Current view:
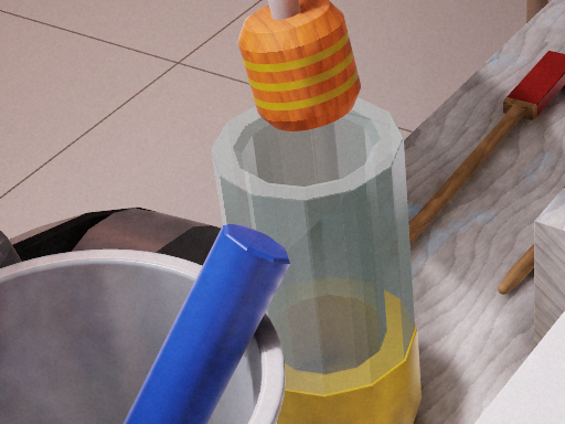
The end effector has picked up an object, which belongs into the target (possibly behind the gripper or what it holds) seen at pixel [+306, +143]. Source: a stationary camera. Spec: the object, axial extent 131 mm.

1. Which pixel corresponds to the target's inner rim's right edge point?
(377, 135)

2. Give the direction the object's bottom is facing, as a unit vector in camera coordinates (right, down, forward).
[0.25, 0.86, 0.45]

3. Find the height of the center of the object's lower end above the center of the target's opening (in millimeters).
6.4

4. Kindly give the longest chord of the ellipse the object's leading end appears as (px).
93

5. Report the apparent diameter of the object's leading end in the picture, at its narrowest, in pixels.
37

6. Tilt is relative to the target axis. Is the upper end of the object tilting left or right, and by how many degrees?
Left, 8.2 degrees

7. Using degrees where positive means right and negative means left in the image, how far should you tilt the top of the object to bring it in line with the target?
8.2°

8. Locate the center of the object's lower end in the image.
(312, 111)

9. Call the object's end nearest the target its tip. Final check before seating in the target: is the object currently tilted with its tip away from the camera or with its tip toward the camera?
It is tilted with its tip 9.4° toward the camera.

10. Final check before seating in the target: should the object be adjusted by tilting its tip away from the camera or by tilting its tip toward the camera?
It should be adjusted by tilting its tip 9.4° away from the camera.

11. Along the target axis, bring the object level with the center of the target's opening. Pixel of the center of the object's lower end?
(314, 133)

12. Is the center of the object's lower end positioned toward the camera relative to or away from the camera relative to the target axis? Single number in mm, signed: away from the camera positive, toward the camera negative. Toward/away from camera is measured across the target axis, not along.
3.9

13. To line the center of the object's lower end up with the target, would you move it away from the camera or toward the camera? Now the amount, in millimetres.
3.9 mm toward

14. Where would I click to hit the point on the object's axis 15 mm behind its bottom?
(297, 55)

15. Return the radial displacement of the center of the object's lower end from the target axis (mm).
4.5

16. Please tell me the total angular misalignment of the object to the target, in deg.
12.4
